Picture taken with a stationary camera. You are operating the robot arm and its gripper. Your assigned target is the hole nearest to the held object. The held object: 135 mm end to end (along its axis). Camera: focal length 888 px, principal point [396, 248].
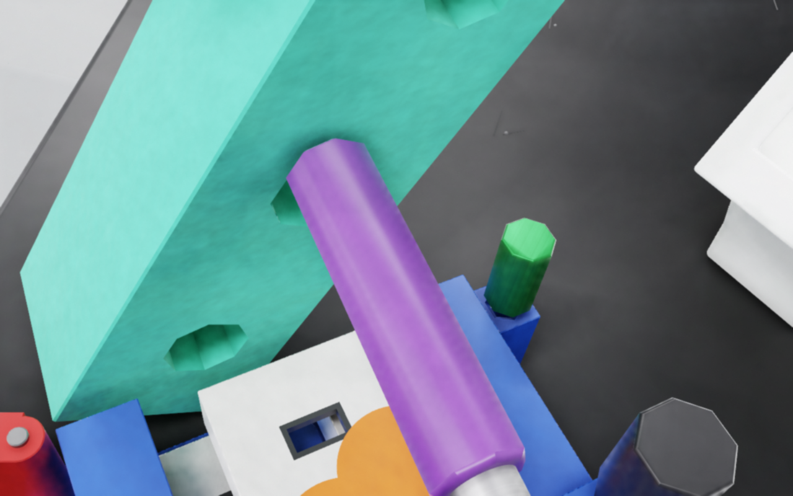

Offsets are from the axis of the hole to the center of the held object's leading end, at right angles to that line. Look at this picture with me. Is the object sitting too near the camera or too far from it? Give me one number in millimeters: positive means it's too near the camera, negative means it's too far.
+12.6 mm

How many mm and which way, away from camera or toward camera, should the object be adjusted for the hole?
12.6 mm away from the camera.

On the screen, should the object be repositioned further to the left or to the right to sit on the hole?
It should be repositioned further to the left.

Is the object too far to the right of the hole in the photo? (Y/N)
Y
